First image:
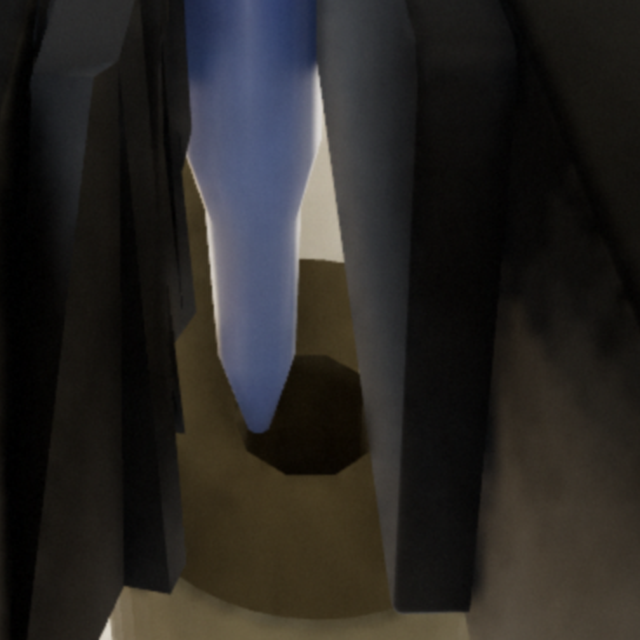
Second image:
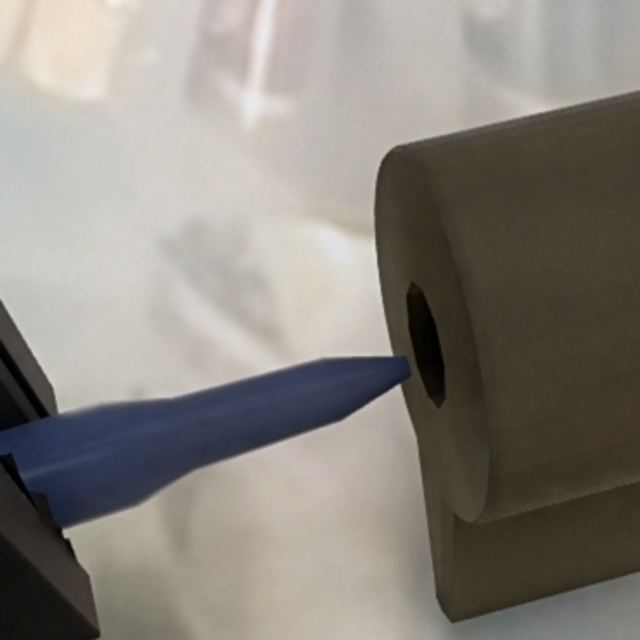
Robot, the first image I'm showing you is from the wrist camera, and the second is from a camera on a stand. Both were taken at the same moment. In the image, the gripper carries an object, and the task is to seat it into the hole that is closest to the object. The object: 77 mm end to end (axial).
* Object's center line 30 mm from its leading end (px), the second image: (91, 463)
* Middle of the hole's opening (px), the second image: (425, 345)
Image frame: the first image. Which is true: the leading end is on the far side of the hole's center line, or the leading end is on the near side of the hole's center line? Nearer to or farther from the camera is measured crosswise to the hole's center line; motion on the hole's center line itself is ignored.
Near side
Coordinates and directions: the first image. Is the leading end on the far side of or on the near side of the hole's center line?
Near side
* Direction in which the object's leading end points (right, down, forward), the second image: [0.95, -0.30, 0.03]
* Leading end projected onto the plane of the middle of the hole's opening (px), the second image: (441, 357)
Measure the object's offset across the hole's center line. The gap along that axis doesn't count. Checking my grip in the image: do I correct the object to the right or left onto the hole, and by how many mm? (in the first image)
Right, 4 mm
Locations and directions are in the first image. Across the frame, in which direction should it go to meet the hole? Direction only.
right
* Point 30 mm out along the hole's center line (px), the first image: (313, 128)
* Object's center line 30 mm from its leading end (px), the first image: (250, 107)
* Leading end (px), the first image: (258, 423)
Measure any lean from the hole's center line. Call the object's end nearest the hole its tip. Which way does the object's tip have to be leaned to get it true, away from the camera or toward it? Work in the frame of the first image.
Away
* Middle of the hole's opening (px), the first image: (307, 412)
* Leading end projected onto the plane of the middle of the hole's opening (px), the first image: (258, 449)
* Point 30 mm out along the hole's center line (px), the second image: (120, 421)
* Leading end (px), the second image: (408, 366)
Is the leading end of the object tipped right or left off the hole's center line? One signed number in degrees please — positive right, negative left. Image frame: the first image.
1
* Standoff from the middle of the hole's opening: 3 mm
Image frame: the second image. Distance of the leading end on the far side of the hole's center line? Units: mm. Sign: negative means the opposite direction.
-5
